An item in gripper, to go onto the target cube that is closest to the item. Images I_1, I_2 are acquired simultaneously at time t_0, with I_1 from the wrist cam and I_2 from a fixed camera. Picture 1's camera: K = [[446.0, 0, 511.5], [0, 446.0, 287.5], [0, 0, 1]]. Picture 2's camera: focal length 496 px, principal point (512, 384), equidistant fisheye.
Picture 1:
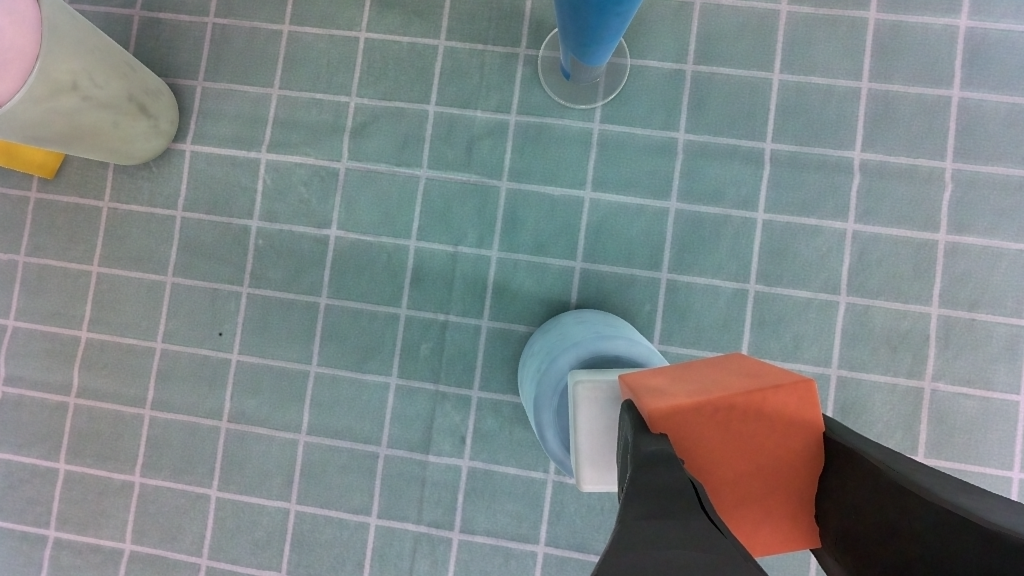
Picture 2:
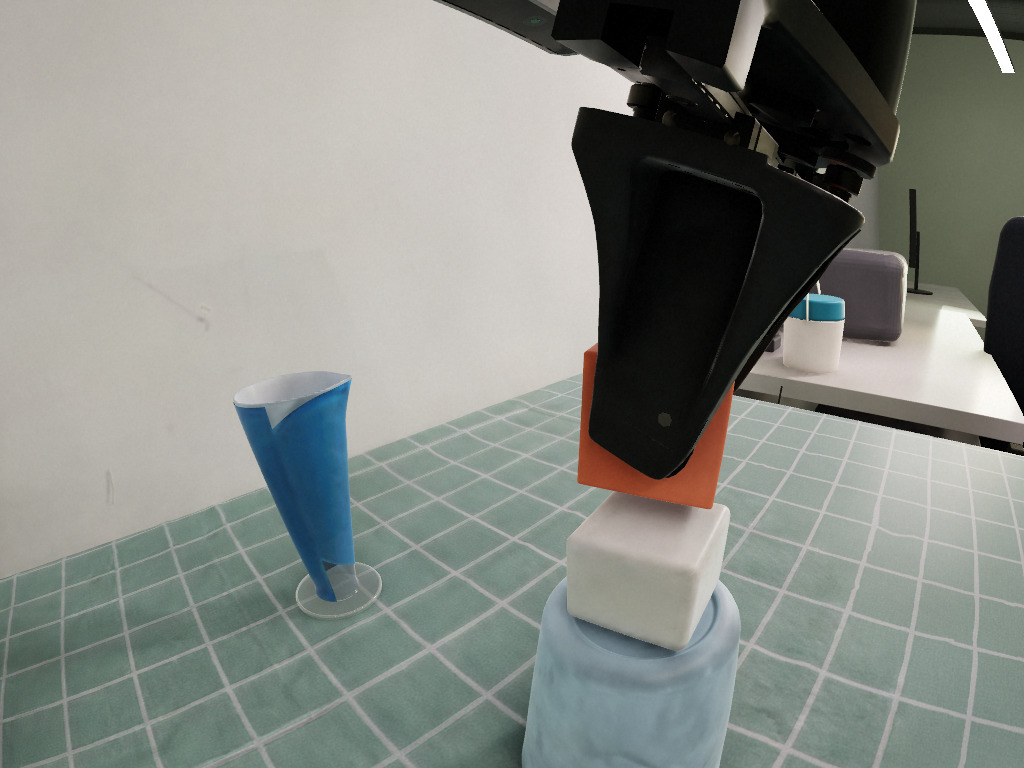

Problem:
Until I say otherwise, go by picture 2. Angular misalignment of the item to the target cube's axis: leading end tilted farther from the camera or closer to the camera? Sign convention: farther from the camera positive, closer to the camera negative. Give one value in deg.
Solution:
1

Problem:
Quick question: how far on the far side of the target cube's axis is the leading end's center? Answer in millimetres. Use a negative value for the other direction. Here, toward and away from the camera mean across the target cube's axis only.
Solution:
16.6

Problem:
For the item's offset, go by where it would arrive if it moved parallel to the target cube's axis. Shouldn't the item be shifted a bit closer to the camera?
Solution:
Yes

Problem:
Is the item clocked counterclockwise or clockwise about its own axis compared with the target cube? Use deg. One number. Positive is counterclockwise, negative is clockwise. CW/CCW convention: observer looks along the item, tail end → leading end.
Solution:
10

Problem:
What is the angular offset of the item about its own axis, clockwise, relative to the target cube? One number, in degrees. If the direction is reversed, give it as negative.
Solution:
-10

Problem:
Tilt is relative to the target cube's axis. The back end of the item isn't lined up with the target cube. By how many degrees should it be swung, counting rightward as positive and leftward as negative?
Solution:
-4°

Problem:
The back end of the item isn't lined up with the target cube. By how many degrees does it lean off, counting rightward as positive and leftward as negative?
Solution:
+4°
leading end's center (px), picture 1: (689, 422)
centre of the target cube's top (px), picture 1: (630, 437)
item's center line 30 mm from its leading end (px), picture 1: (736, 467)
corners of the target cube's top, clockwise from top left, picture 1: (574, 382), (682, 380), (687, 492), (578, 493)
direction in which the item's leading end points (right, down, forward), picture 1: [0.05, -0.02, 1.00]
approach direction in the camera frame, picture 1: [0.06, 0.04, 1.00]
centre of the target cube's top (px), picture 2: (653, 520)
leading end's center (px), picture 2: (655, 467)
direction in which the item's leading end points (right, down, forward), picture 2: [0.00, 0.95, 0.32]
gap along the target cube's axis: 6.7 mm
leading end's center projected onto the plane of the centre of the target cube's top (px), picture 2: (654, 488)
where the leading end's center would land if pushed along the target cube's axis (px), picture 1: (681, 416)

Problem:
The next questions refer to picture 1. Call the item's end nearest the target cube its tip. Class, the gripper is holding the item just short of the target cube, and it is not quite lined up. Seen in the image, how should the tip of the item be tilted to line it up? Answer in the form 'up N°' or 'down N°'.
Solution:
down 4°

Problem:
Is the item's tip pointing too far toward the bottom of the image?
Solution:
No
